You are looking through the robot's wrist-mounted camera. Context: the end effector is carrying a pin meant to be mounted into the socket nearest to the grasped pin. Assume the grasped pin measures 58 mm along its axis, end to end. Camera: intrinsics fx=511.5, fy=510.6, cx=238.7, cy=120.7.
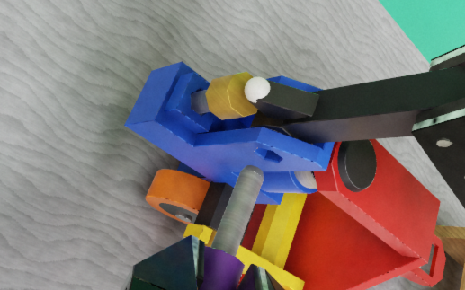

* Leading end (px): (254, 169)
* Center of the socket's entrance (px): (268, 155)
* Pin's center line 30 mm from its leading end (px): (221, 255)
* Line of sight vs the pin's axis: 67°
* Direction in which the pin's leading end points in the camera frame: [0.34, -0.82, 0.46]
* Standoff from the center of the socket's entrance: 6.6 mm
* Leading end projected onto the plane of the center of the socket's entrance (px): (261, 151)
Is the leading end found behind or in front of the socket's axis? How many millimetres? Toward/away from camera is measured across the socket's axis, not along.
In front, 0.3 mm
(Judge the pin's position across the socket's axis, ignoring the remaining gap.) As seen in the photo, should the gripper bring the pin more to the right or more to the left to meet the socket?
It should bring it more to the right.
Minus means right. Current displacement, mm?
2.6 mm
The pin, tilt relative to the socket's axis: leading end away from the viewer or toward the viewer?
Away
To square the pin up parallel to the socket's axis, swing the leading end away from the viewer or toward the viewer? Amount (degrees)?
Toward, 5°
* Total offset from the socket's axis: 2.6 mm
